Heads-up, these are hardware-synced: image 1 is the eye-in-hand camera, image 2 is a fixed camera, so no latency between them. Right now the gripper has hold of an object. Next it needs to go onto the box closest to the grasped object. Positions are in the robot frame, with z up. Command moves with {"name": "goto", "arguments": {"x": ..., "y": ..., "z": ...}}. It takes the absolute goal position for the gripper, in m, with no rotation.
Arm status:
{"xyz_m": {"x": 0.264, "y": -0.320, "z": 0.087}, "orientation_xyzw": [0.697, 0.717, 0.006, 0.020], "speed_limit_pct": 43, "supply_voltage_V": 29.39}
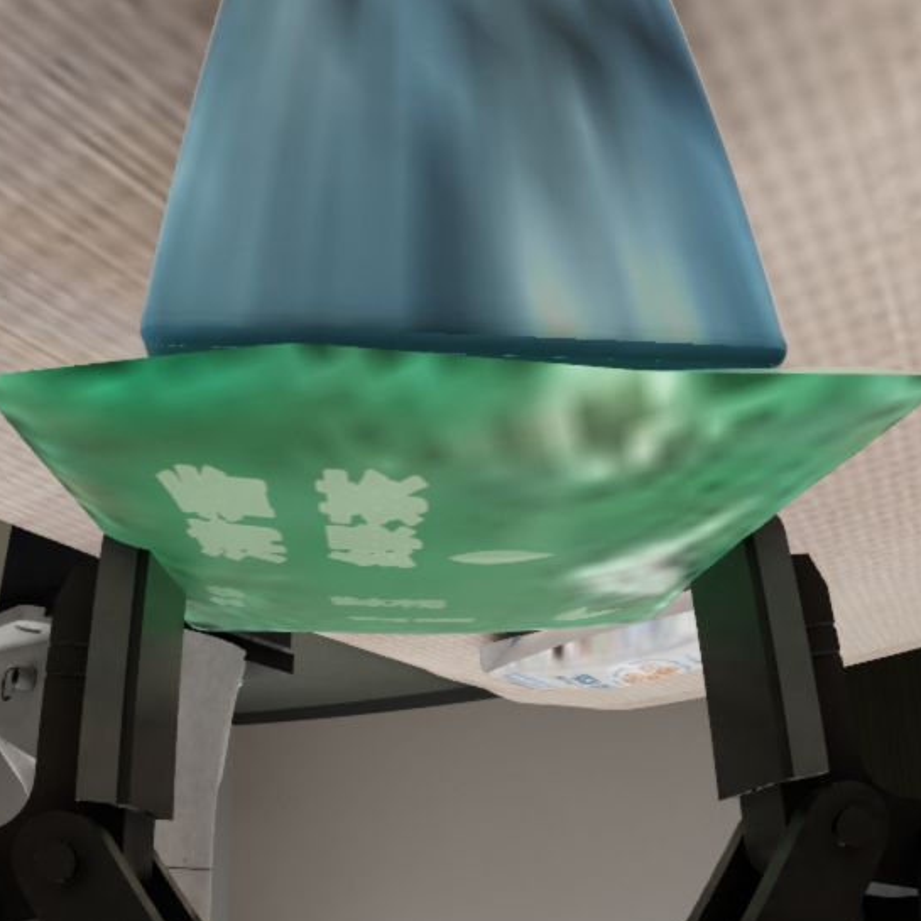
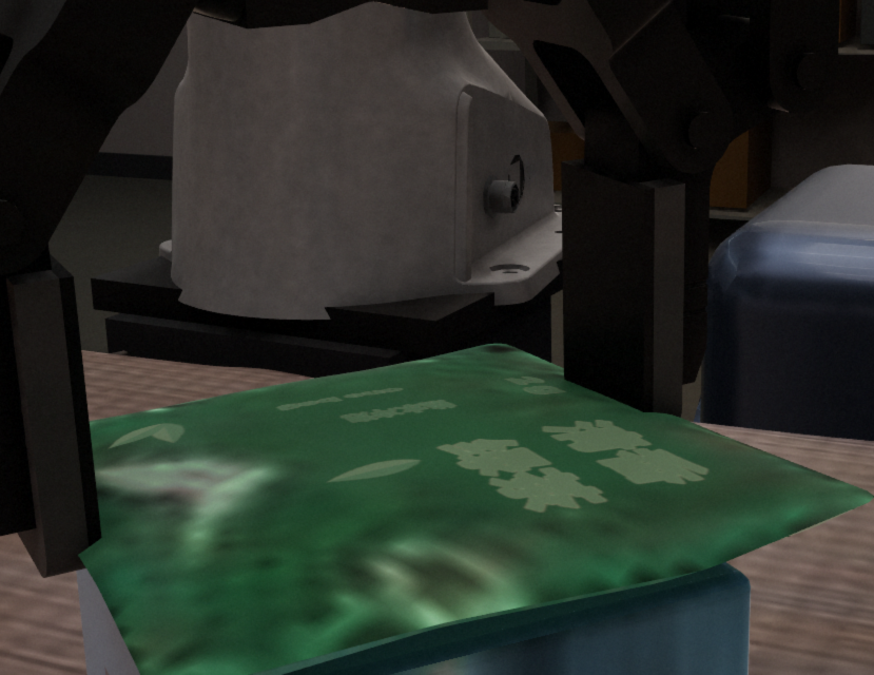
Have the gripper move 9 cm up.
{"name": "goto", "arguments": {"x": 0.264, "y": -0.320, "z": 0.177}}
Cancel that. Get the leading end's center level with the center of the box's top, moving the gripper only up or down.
{"name": "goto", "arguments": {"x": 0.264, "y": -0.320, "z": 0.082}}
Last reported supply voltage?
29.39 V
